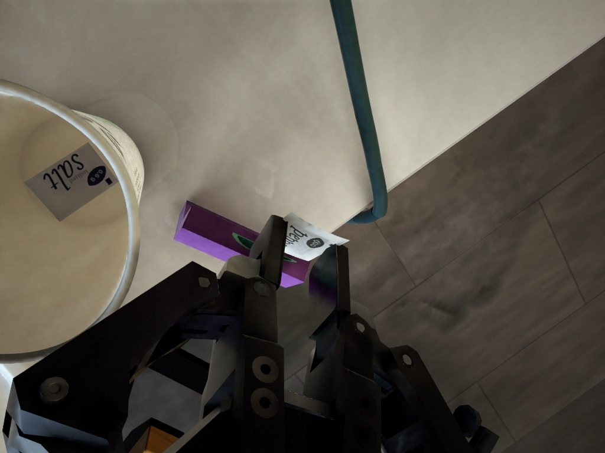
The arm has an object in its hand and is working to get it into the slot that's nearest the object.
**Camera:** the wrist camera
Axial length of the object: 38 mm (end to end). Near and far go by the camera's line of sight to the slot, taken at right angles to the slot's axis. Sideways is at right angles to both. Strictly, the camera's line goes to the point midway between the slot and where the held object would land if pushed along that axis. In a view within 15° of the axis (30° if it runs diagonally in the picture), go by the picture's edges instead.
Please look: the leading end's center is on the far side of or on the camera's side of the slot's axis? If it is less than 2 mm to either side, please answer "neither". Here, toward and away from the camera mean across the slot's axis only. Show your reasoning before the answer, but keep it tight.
Leading end at (283, 250), slot at (264, 251)
Gap along the axis ≈ 2.6 mm
Pushed straight in, it lands at (281, 251)
Its miss has a component of 15.1 px away from the camera
Scale that way ≈ 1.99 px/mm
Offset = 15.1 / 1.99 = 7.6 mm
Final answer: far side

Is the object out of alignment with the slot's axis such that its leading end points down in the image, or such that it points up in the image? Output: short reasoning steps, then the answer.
Leading end at (283, 250)
30 mm back along its center line: (312, 233)
If it were straight, that would be at (310, 237)
The difference has a component of 3.0 px up in the image
At about 2.47 px/mm, that's 3.0 / 2.47 = 1.2 mm
Its tail end leans asin(1.2 / 30) = 2° that way, so its leading end points down in the image
Final answer: down

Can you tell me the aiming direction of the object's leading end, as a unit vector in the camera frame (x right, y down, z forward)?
[-0.42, 0.29, 0.86]

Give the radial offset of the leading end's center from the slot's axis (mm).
8.6
